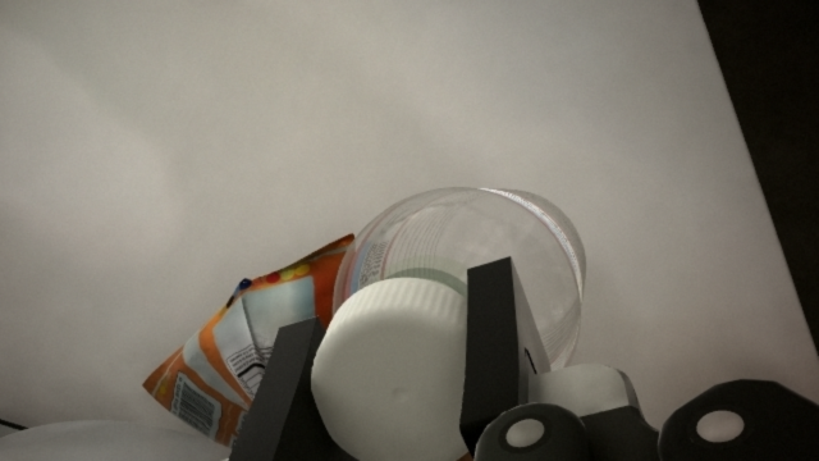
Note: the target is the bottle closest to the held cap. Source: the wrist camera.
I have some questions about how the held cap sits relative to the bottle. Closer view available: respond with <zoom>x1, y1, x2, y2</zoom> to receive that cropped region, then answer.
<zoom>210, 51, 620, 461</zoom>
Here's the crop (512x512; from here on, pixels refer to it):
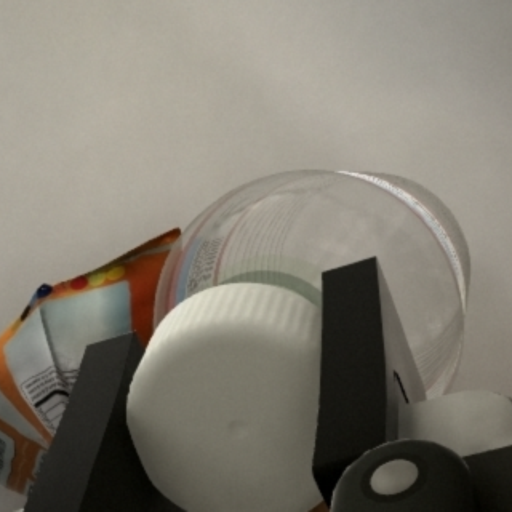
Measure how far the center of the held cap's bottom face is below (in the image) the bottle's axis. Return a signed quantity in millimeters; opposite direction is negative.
-2.9
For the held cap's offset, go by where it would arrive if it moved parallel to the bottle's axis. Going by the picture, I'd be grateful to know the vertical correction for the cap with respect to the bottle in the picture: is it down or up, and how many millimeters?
Down, 2.9 mm
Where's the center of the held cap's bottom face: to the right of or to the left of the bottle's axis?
right
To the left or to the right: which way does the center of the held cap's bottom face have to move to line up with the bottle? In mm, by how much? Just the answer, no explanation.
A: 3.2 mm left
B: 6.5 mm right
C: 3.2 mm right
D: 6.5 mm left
D
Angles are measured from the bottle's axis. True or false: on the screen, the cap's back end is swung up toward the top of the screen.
False
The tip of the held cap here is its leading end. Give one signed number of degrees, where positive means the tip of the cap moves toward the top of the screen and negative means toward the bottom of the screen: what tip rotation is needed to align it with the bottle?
-15
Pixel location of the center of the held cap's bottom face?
(250, 385)
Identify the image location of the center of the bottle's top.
(264, 356)
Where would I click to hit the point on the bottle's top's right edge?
(350, 359)
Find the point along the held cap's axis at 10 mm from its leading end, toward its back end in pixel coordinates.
(239, 424)
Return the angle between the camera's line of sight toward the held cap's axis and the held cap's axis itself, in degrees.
27 deg
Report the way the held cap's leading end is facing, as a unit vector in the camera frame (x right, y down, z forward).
[0.13, -0.29, 0.95]
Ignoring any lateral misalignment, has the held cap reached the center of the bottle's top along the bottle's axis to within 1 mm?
no
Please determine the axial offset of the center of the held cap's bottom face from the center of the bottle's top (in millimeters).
38.4 mm
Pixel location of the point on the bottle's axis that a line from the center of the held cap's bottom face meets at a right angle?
(200, 406)
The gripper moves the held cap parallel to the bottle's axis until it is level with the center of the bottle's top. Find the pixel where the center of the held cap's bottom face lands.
(303, 340)
